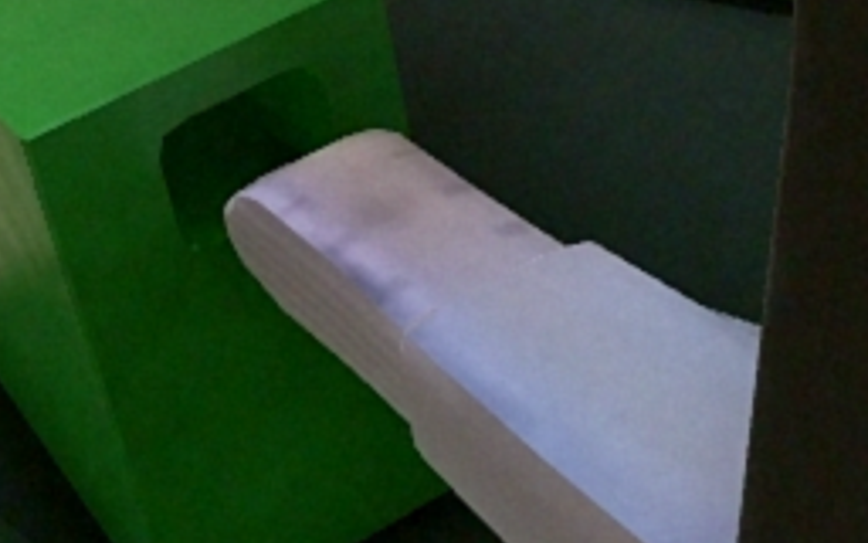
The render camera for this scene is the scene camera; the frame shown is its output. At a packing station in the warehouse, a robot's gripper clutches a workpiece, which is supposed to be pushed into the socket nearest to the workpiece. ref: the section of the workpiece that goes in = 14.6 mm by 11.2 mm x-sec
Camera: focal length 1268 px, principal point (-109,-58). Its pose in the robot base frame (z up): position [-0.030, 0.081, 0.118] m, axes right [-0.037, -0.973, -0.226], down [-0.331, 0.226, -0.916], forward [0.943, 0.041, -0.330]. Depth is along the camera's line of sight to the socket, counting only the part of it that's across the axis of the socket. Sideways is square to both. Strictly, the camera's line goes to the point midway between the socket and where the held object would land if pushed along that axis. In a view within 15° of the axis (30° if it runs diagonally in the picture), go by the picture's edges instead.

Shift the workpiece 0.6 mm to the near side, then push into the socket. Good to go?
No. Swing the workpiece's back end 2° toward the top of the picture, pivoting on its leading end. Then make that move, and guide it straight in.

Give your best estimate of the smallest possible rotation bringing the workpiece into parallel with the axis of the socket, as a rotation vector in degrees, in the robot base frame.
[0, 1, 2]

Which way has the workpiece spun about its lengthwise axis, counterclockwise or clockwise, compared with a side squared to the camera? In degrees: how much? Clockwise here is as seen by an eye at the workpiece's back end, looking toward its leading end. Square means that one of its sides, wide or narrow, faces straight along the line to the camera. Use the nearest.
32° clockwise

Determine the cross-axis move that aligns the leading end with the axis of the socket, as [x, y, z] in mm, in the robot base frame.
[-0.1, 0.4, 0.4]

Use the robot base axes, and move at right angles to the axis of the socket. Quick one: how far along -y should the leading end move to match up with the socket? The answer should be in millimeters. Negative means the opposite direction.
-0.4
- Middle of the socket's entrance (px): (252,157)
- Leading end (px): (299,189)
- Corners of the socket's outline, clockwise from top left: (152,135), (318,54), (345,178), (186,259)
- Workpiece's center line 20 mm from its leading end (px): (492,341)
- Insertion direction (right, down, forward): [-0.32, -0.25, 0.91]
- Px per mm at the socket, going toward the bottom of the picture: 12.6
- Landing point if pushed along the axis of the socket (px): (257,160)
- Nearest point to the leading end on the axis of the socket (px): (294,186)
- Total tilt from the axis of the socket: 2°
